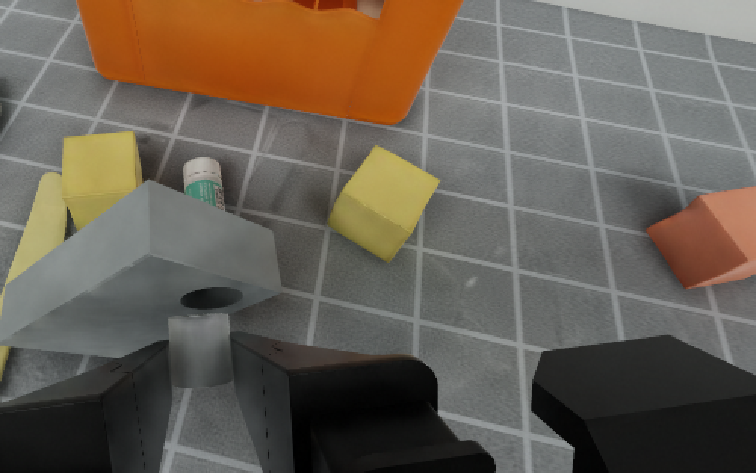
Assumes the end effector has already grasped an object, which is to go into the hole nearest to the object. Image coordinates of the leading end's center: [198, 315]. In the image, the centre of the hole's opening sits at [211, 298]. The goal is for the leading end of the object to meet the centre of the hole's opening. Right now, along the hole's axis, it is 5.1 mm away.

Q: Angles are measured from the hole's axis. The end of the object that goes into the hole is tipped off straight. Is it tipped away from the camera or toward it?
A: toward
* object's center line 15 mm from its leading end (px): [201, 363]
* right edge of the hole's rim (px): [243, 295]
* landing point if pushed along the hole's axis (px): [197, 300]
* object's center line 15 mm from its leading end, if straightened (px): [201, 362]
